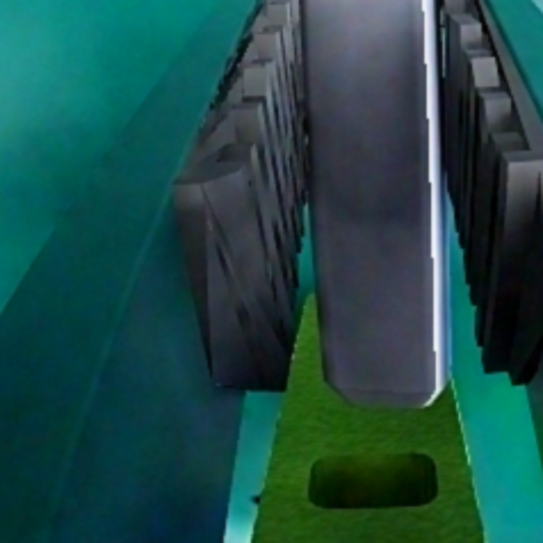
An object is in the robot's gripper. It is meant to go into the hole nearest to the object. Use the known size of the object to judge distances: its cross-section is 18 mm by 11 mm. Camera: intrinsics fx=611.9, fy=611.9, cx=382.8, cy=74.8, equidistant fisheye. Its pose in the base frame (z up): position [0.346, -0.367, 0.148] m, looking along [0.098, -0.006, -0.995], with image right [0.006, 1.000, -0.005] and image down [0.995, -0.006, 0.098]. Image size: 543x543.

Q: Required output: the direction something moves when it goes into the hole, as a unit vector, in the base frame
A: [1.00, 0.04, 0.00]

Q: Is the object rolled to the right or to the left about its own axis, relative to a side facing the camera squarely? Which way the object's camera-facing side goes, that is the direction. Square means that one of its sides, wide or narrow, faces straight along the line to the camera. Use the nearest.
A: left

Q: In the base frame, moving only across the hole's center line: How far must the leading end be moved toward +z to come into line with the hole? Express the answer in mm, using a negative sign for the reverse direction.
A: 2

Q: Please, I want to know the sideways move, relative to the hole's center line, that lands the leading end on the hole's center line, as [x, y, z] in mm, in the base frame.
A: [0.1, -3.2, 2.3]

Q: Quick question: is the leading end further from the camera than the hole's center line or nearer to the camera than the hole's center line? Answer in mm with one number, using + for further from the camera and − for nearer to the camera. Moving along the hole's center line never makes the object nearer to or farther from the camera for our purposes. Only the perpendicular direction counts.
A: 2

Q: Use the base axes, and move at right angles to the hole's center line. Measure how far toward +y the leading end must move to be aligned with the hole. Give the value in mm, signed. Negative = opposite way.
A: -3

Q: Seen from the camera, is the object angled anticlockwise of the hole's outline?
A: No

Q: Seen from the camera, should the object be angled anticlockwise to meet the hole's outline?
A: Yes

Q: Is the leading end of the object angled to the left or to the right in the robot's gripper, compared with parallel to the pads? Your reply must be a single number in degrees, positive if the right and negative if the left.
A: 0

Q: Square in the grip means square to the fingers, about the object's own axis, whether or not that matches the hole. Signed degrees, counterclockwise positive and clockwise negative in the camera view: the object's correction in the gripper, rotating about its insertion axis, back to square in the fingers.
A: 10°

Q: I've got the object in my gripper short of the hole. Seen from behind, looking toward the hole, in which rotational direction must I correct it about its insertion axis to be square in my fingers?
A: Counter-clockwise

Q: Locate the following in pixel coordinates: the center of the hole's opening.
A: (372, 480)

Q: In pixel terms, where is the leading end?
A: (389, 392)

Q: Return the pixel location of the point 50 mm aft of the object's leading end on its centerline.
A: (371, 53)

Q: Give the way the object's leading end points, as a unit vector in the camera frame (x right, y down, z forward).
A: [0.05, 1.00, 0.08]

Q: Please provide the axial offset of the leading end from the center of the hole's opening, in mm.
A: 17 mm
